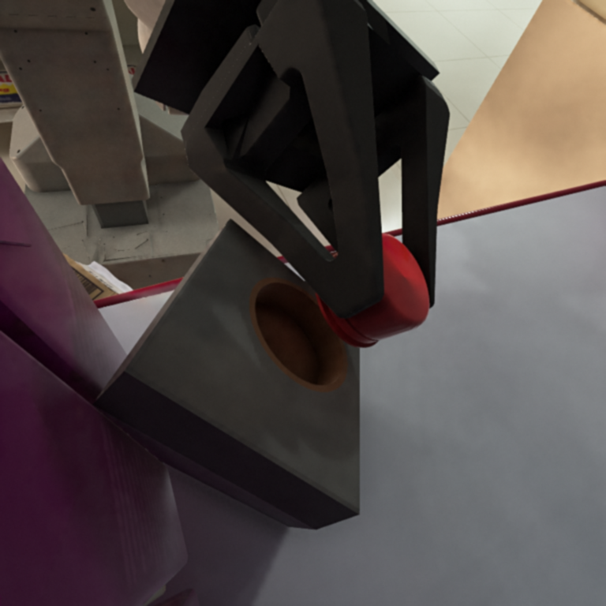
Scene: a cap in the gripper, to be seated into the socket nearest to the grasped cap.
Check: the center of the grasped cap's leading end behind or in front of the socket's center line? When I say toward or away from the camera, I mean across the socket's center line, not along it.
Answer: Behind
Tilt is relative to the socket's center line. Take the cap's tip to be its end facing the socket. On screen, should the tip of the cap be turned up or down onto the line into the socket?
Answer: down
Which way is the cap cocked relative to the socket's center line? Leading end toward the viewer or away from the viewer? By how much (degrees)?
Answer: Away, 11°
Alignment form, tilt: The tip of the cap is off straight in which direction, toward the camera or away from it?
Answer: The tip is off straight by 11° away from the camera.
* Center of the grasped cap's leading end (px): [349, 299]
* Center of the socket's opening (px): [302, 330]
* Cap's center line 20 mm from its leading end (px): [401, 276]
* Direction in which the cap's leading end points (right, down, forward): [-0.68, 0.34, 0.65]
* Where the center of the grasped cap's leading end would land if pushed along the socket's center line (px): [314, 325]
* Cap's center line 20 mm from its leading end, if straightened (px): [398, 263]
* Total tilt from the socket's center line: 15°
